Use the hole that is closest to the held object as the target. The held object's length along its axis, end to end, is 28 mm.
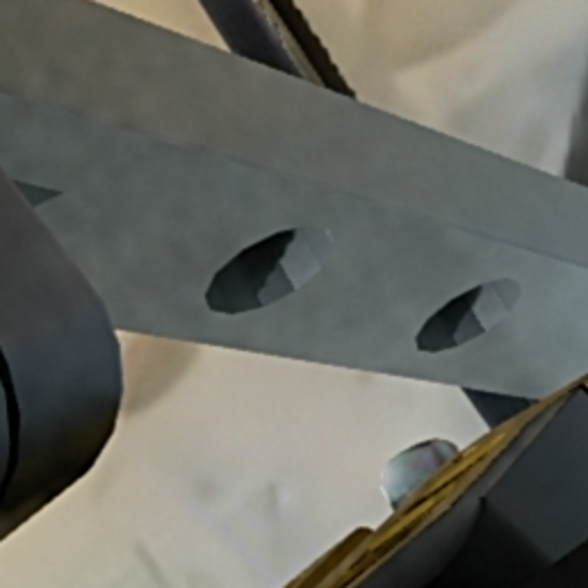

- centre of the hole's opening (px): [270, 270]
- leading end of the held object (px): [414, 458]
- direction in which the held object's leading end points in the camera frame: [-0.48, -0.82, 0.33]
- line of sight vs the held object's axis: 70.2 deg
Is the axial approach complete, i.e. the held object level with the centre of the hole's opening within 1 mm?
no
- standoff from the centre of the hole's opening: 25.0 mm
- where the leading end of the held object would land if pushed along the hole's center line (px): [295, 253]
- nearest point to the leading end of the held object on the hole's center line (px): [387, 475]
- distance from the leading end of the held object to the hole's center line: 3.1 mm
